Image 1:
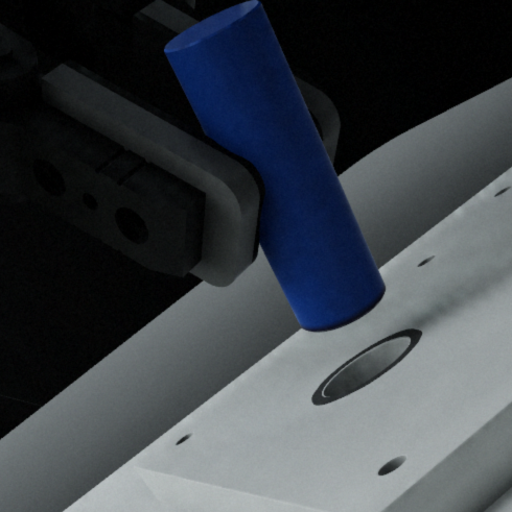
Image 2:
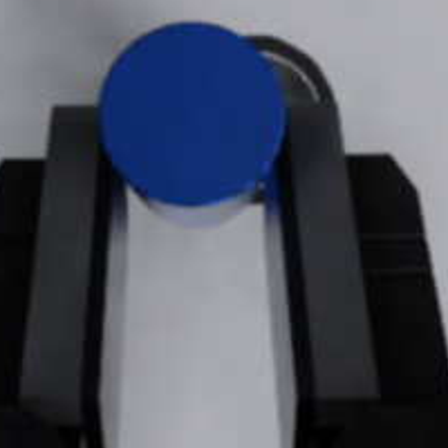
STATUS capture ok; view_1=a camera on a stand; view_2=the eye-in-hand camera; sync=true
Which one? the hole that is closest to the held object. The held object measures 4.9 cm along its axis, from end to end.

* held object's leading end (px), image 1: (343, 307)
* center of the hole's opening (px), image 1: (365, 366)
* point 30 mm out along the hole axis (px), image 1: (266, 210)
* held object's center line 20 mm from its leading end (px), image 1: (294, 201)
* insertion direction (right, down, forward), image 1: [0.53, 0.77, 0.35]
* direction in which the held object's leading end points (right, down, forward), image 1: [0.39, 0.75, 0.54]
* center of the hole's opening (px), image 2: (250, 120)
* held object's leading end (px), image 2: (196, 162)
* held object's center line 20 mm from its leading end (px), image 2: (194, 146)
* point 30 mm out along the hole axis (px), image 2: (246, 152)
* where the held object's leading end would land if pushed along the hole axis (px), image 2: (200, 151)
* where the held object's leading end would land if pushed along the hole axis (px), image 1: (371, 351)
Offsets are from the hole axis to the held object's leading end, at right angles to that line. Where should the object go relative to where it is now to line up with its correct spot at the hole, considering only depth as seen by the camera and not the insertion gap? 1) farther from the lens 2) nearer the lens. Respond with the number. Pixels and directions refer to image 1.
2
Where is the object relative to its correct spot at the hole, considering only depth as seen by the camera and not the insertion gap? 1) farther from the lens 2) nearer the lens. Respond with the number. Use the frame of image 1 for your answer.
1
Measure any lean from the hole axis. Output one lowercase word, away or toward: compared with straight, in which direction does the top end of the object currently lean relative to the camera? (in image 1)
toward
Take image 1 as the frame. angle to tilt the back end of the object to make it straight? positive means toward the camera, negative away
-12°
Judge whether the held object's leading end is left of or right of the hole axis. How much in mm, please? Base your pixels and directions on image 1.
2.2 mm right
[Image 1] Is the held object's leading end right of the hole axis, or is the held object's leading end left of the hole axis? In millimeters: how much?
2.2 mm right
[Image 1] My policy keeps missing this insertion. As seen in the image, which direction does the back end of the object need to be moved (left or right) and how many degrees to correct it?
Left, 7 degrees
